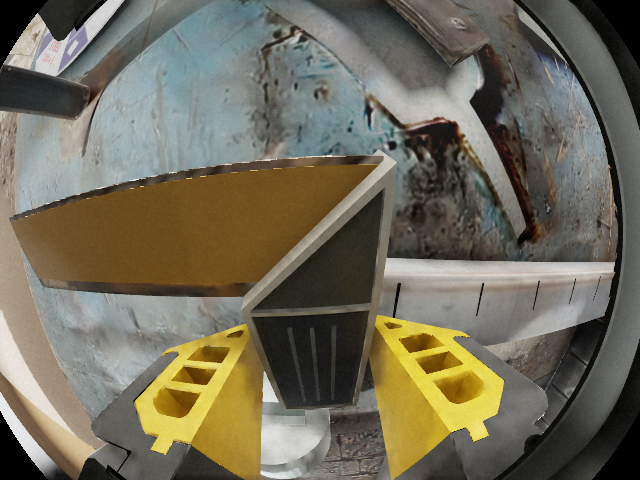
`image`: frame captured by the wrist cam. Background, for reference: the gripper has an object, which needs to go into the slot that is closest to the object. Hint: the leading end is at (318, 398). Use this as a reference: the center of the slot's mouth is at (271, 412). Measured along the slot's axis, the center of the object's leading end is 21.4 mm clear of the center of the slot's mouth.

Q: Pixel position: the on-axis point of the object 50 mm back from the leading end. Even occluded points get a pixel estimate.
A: (314, 353)
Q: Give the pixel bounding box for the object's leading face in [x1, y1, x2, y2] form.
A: [282, 384, 356, 410]
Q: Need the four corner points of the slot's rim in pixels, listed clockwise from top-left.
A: (241, 399), (305, 402), (304, 425), (236, 421)
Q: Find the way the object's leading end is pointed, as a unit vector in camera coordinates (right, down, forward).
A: [0.03, 0.85, 0.53]
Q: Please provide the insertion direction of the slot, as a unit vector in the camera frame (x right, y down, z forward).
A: [0.06, 0.91, 0.40]
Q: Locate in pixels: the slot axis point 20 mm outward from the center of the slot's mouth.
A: (264, 397)
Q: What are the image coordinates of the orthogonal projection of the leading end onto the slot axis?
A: (263, 396)
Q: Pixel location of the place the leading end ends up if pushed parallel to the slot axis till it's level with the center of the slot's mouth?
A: (320, 414)
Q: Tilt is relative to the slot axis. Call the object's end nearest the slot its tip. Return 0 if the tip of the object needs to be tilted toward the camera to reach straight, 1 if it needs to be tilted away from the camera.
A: 0
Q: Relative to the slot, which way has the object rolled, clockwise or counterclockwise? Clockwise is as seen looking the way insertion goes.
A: Counterclockwise
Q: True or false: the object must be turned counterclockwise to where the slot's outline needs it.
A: False
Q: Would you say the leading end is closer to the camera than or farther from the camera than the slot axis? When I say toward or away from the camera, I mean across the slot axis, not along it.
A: Closer
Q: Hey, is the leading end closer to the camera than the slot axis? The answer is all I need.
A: Yes
